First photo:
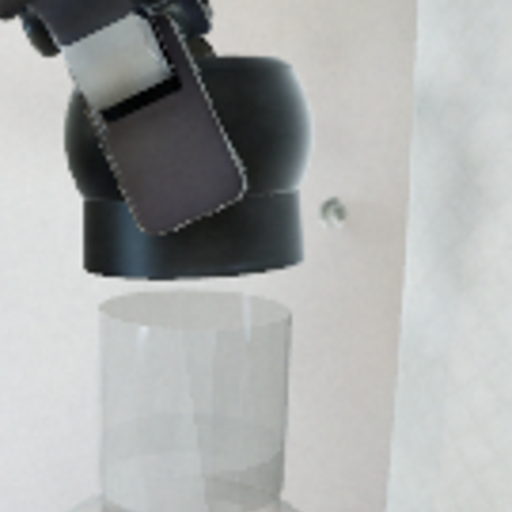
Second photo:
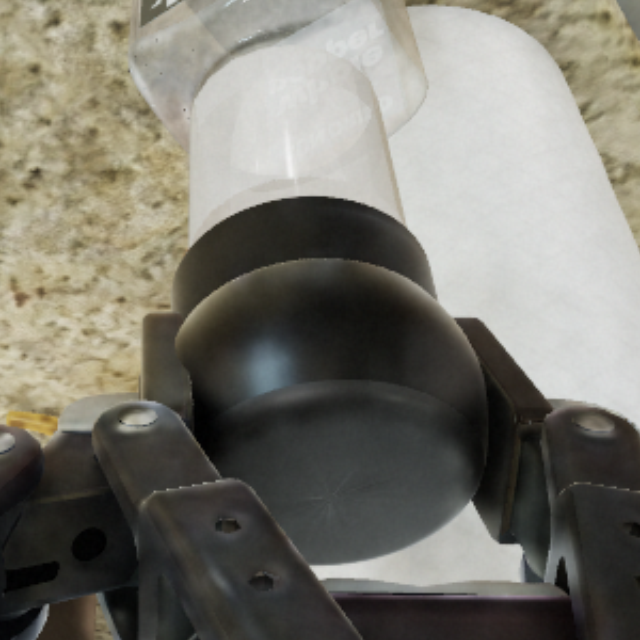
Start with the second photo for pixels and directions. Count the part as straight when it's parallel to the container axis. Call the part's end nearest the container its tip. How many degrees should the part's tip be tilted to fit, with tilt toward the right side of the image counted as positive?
1.9°
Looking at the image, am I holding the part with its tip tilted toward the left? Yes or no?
Yes
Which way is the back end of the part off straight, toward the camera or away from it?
Toward the camera, by 3.9°.
